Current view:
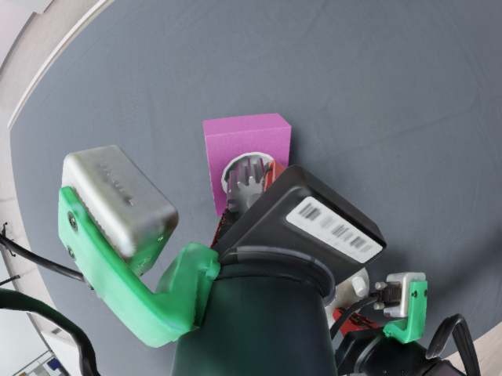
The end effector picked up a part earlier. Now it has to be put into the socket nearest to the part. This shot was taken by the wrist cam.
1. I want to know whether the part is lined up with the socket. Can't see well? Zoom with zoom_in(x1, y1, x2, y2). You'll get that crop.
zoom_in(180, 110, 300, 230)
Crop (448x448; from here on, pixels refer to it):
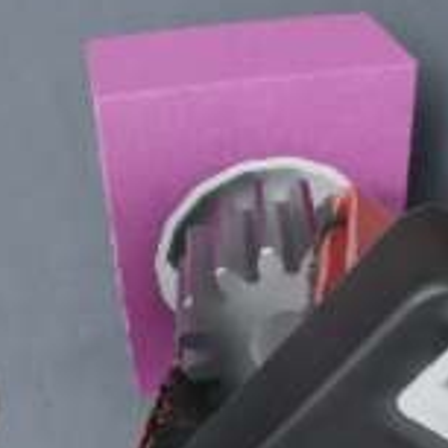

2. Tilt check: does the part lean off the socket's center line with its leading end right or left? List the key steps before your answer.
Leading end at (280, 266)
20 mm back along its center line: (289, 326)
If it were straight, that would be at (306, 327)
The difference has a component of 15.8 px left
At about 5.31 px/mm, that's 15.8 / 5.31 = 3.0 mm
Its rear end leans asin(3.0 / 20) = 9° that way, so its leading end points right
Final answer: right

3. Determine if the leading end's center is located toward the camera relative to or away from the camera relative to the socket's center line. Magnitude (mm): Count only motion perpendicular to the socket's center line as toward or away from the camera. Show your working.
Leading end at (280, 266), socket at (267, 255)
Gap along the axis ≈ 12.5 mm
Pushed straight in, it lands at (266, 234)
Its miss has a component of 20.6 px toward the camera
Scale that way ≈ 3.58 px/mm
Offset = 20.6 / 3.58 = 5.8 mm
Final answer: toward, 5.8 mm

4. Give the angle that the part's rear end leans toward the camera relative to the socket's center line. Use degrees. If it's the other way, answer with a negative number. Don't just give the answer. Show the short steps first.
Leading end at (280, 266)
20 mm back along its center line: (289, 326)
If it were straight, that would be at (306, 327)
The difference has a component of 7.1 px toward the camera
At about 3.84 px/mm, that's 7.1 / 3.84 = 1.8 mm
Its rear end leans asin(1.8 / 20) = 5° that way, so its leading end points away from the camera
Final answer: 5

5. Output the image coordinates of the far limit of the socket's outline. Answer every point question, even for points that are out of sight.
(297, 324)

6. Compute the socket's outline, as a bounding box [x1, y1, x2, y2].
[165, 167, 363, 333]

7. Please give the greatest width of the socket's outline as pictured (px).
203 px

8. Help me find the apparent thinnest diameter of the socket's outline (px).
160 px

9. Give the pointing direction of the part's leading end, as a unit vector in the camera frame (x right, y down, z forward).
[-0.07, -0.58, 0.81]
